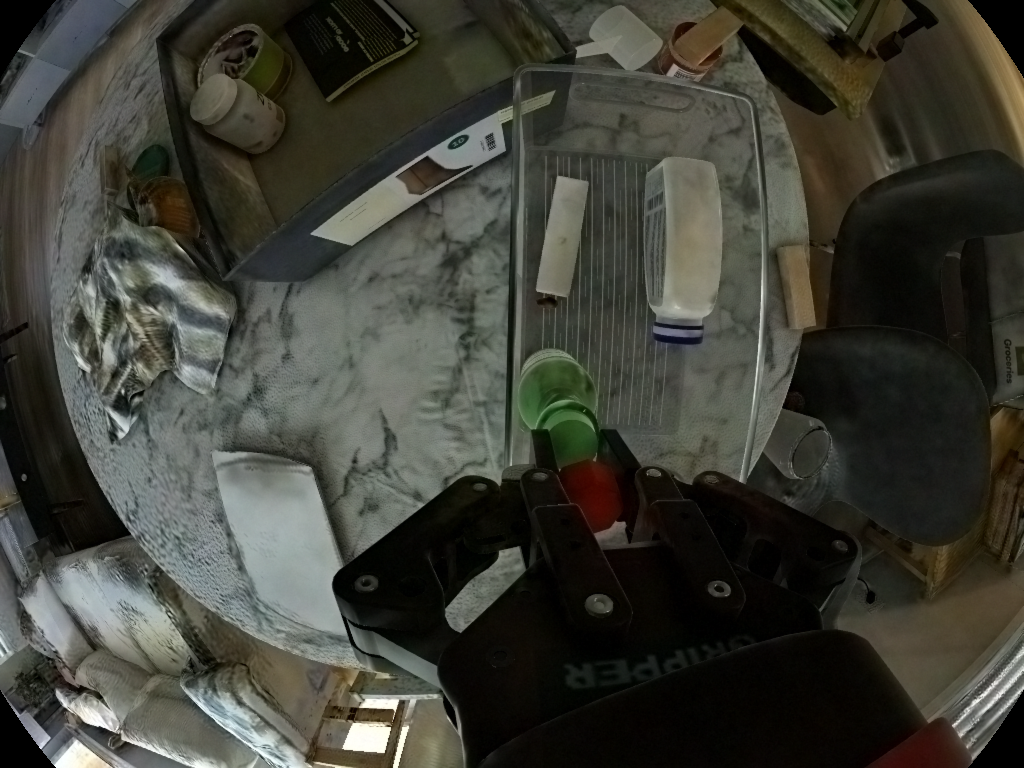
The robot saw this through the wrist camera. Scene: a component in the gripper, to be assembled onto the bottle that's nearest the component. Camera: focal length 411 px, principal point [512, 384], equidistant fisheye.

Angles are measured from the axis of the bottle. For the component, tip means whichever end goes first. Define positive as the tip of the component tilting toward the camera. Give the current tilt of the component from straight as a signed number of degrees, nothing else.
14

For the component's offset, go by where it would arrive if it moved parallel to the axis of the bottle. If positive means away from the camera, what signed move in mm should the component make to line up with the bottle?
-9.2 mm

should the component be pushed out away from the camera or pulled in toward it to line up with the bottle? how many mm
pulled in toward the camera, 9.2 mm
